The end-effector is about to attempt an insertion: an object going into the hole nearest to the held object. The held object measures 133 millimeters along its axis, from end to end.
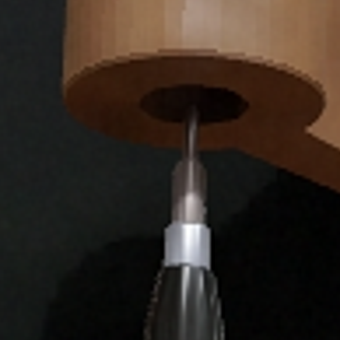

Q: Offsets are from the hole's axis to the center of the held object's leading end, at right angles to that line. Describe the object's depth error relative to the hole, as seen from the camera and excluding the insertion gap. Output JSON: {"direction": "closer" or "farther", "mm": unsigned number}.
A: {"direction": "closer", "mm": 2.2}
